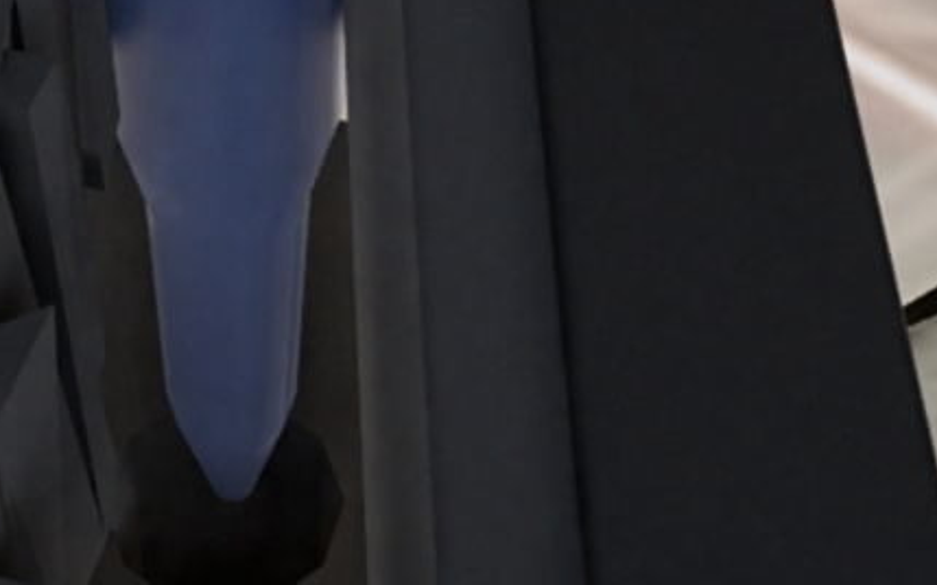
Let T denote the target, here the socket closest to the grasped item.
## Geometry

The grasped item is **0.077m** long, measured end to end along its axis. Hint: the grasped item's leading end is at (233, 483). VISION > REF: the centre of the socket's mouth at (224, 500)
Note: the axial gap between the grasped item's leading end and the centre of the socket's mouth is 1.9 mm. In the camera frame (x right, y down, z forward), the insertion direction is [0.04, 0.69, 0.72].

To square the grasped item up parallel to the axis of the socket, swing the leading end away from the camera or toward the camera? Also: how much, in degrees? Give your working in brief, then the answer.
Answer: Leading end at (233, 483)
30 mm back along its center line: (224, 48)
If it were straight, that would be at (215, 97)
The difference has a component of 50.4 px away from the camera
At about 19.74 px/mm, that's 50.4 / 19.74 = 2.6 mm
Its tail end leans asin(2.6 / 30) = 5° that way, so its leading end points toward the camera
Answer: away, 5°

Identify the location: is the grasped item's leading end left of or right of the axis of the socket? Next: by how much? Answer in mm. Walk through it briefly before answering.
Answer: Leading end at (233, 483), socket at (224, 500)
Gap along the axis ≈ 1.9 mm
Pushed straight in, it lands at (233, 503)
Its miss has a component of 9.7 px right
Scale that way ≈ 20.37 px/mm
Offset = 9.7 / 20.37 = 0.5 mm
Answer: right, 0.5 mm

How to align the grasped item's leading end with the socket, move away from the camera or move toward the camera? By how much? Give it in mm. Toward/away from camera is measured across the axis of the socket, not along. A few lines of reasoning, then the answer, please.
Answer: Leading end at (233, 483), socket at (224, 500)
Gap along the axis ≈ 1.9 mm
Pushed straight in, it lands at (233, 503)
Its miss has a component of 4.0 px toward the camera
Scale that way ≈ 18.49 px/mm
Offset = 4.0 / 18.49 = 0.2 mm
Answer: away, 0.2 mm

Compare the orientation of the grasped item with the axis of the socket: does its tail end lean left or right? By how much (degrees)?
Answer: right, 1°

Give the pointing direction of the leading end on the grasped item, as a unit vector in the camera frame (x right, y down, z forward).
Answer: [0.03, 0.75, 0.66]

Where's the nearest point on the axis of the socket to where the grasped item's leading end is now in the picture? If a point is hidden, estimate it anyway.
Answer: (223, 480)

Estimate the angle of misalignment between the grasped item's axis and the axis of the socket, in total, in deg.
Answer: 5°
